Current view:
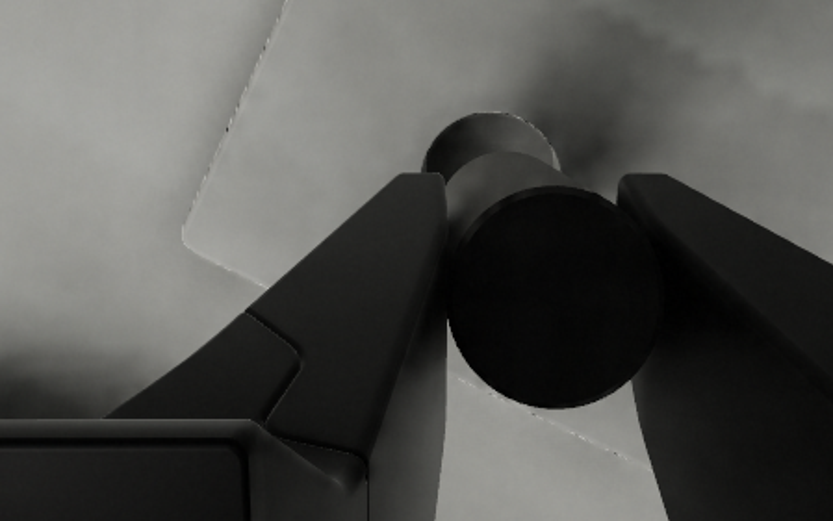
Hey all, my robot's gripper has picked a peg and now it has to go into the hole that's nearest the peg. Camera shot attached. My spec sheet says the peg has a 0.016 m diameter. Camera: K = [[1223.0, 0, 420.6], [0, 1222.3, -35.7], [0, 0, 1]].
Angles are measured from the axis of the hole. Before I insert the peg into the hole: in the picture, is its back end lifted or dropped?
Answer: Lifted

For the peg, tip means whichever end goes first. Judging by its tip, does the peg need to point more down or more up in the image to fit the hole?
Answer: up

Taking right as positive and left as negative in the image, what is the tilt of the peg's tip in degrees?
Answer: -2.7°

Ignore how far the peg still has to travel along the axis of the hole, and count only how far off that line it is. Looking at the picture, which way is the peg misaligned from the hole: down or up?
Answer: Down

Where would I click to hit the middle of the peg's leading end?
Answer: (506, 222)

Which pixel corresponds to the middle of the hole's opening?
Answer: (491, 181)

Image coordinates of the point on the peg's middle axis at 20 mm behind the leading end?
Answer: (521, 245)

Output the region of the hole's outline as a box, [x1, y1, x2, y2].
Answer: [421, 112, 560, 251]

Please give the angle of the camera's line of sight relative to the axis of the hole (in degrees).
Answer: 10.6

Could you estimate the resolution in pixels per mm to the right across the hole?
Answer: 8.3

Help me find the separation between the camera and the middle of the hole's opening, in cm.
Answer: 15.0 cm

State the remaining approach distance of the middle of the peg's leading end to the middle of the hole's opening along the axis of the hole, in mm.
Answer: Hard to tell from nearly end-on: about 0 to 15 mm. A side view would help.

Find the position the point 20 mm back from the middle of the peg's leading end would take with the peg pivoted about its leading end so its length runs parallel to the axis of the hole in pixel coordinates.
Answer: (512, 268)

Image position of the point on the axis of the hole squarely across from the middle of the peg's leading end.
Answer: (492, 198)
